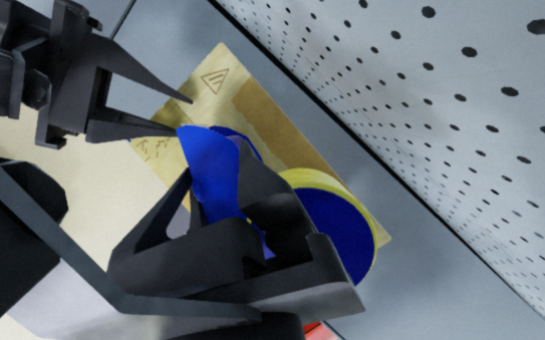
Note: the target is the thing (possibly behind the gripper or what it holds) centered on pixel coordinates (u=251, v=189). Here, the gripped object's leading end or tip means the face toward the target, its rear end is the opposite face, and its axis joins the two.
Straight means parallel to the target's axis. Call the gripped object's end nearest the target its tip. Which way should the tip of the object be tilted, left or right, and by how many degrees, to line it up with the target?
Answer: Left, 4 degrees
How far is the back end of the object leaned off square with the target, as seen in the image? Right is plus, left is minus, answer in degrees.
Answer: -4°
